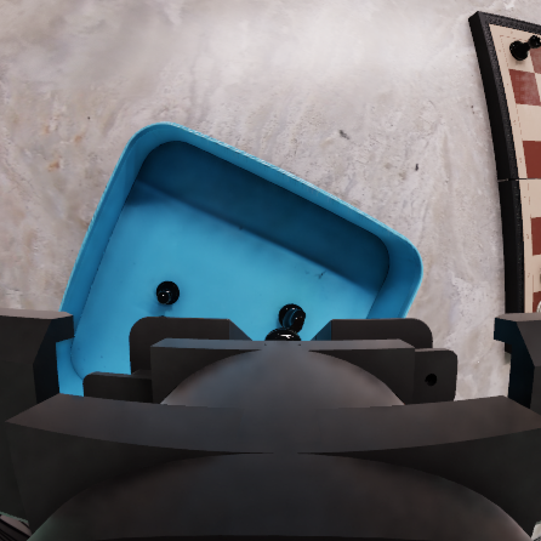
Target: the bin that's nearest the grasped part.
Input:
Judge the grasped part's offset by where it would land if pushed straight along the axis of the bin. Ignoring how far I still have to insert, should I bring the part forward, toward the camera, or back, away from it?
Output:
I should bring it forward.

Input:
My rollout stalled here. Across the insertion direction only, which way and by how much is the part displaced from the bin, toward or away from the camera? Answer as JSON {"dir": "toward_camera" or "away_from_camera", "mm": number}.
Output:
{"dir": "away_from_camera", "mm": 6.5}

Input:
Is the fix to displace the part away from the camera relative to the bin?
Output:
No

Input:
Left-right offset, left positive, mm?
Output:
-29.3 mm

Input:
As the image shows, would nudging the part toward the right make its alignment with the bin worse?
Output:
Yes

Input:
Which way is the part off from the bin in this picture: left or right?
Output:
right
